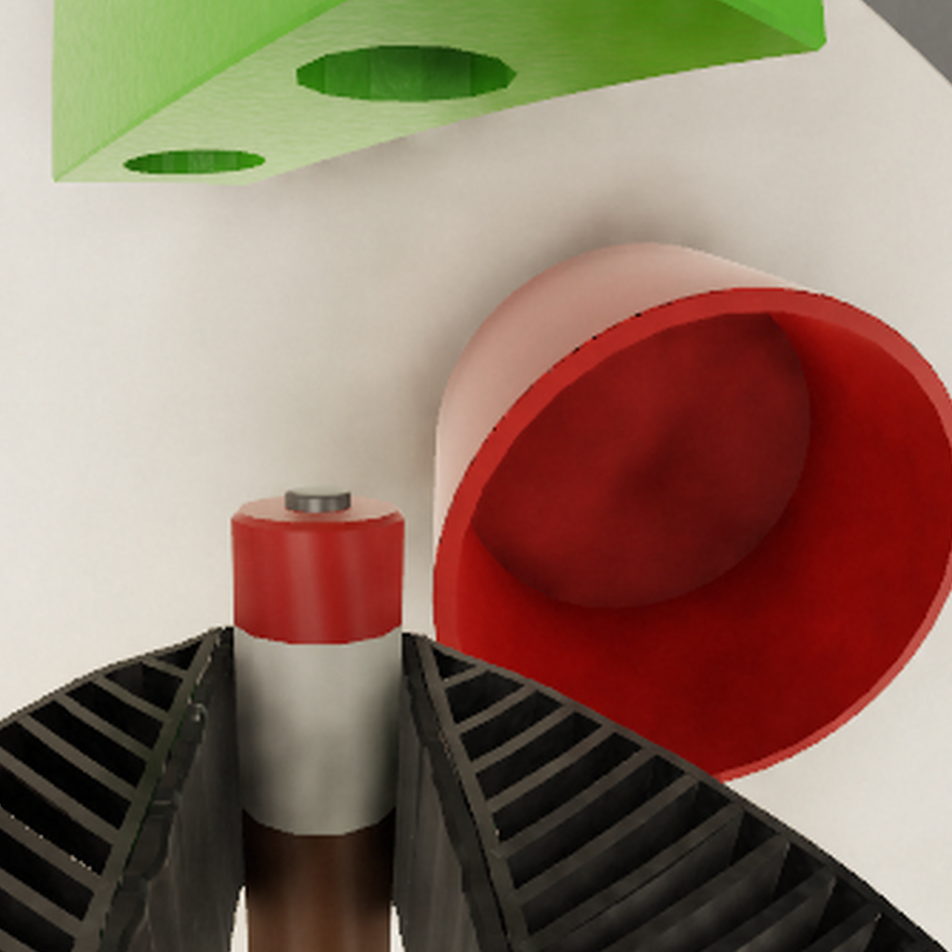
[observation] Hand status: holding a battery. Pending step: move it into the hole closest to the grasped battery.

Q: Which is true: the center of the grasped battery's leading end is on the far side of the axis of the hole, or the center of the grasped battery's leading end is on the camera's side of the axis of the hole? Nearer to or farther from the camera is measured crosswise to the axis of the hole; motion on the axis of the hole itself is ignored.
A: Far side
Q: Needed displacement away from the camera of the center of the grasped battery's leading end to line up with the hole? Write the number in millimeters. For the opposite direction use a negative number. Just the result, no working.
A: -3
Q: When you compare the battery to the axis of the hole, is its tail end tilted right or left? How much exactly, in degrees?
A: Left, 1°
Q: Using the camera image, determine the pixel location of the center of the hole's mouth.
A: x=405, y=76
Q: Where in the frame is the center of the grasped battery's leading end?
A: x=317, y=489
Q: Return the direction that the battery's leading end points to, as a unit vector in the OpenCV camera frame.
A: [0.00, -0.96, -0.27]
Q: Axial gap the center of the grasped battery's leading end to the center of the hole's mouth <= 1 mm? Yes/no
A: No
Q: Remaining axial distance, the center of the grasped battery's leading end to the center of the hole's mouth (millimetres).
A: 33 mm
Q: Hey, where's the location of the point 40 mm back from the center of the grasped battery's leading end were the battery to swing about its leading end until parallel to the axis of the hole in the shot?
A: x=324, y=897
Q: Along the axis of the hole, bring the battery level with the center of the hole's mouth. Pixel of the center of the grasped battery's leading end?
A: x=311, y=88
